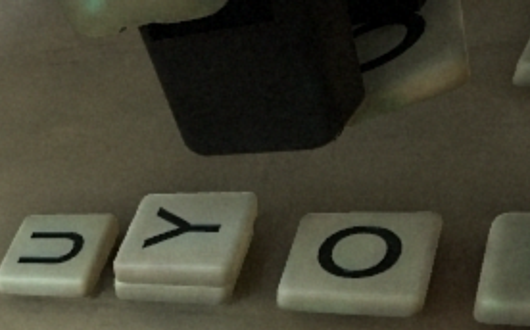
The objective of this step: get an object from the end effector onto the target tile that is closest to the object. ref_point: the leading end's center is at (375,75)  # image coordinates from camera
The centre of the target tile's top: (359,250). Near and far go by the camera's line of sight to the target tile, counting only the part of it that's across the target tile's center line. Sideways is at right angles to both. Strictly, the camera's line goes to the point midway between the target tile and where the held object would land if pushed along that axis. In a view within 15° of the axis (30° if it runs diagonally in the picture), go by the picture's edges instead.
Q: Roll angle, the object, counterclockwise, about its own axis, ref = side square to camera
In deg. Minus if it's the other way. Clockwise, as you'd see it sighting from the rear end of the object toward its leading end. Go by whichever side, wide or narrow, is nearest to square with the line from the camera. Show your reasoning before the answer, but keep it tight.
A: Across its leading end, its midline runs from (295,106) to (465,40)
Square to the camera, that would run from (295,110) to (464,36)
So it's rolled about 6° clockwise
Answer: -6
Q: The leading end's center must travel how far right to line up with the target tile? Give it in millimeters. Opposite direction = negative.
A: 1.1
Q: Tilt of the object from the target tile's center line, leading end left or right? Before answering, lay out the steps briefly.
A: Leading end at (375,75)
10 mm back along its center line: (358,10)
If it were straight, that would be at (385,1)
The difference has a component of 26.9 px left
At about 9.76 px/mm, that's 26.9 / 9.76 = 2.8 mm
Its rear end leans asin(2.8 / 10) = 16° that way, so its leading end points right
Answer: right
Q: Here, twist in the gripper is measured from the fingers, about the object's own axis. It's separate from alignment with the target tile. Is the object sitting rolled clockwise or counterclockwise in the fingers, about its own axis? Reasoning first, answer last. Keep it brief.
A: Across its leading end, its midline runs from (295,106) to (465,40)
Square in the fingers, that would run from (303,86) to (459,62)
So it's rolled about 25° counterclockwise
Answer: counterclockwise
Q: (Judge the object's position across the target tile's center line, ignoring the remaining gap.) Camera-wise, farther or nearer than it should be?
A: Farther
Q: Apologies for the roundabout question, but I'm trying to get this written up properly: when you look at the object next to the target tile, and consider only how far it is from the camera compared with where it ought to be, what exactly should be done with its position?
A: Move it closer to the camera
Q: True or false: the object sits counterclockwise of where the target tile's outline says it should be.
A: True.
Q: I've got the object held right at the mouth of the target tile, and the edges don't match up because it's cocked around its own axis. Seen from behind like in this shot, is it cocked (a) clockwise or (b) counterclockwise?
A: b
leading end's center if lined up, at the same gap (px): (380,103)
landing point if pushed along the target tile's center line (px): (355,222)
